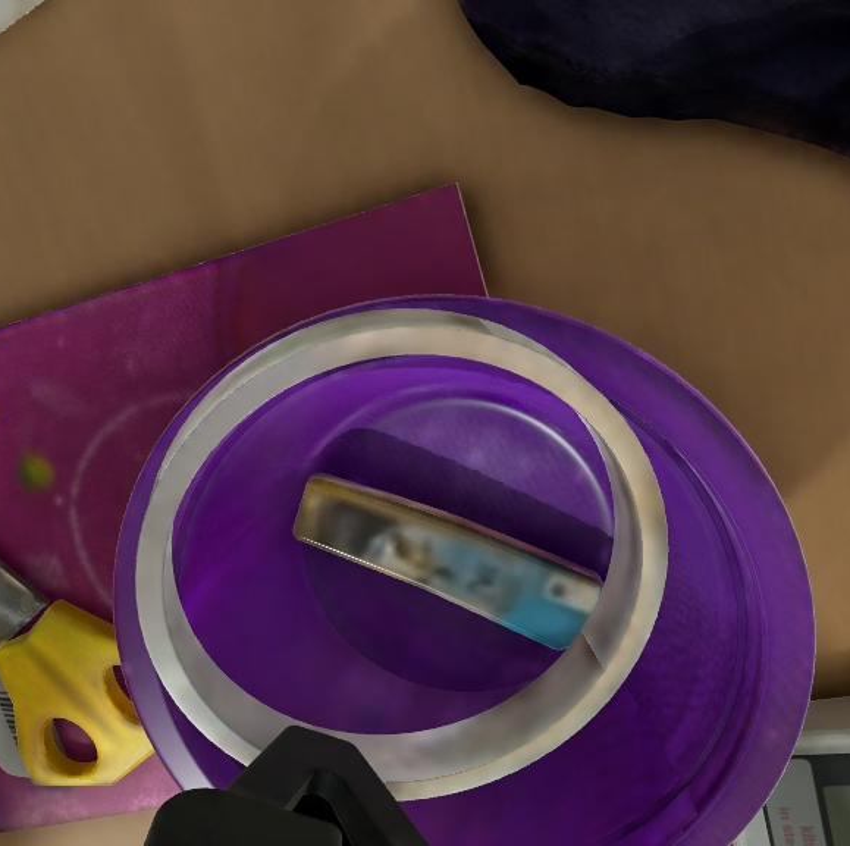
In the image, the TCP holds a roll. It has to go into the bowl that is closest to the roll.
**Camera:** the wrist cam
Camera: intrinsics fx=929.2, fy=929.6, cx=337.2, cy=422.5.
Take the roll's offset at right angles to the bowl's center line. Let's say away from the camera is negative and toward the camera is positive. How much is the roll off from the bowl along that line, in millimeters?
+32.3 mm
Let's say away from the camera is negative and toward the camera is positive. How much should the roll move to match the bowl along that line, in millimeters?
-32.3 mm
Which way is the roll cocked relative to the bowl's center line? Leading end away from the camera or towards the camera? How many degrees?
towards, 1.4°
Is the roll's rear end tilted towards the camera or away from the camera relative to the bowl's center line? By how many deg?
away, 1.4°
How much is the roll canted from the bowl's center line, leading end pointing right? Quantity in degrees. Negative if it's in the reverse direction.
-15.1
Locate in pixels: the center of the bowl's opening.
(438, 651)
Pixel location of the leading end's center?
(396, 550)
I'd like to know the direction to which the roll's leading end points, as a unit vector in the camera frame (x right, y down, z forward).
[-0.07, -0.33, 0.94]
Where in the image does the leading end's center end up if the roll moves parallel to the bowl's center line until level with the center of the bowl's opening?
(410, 506)
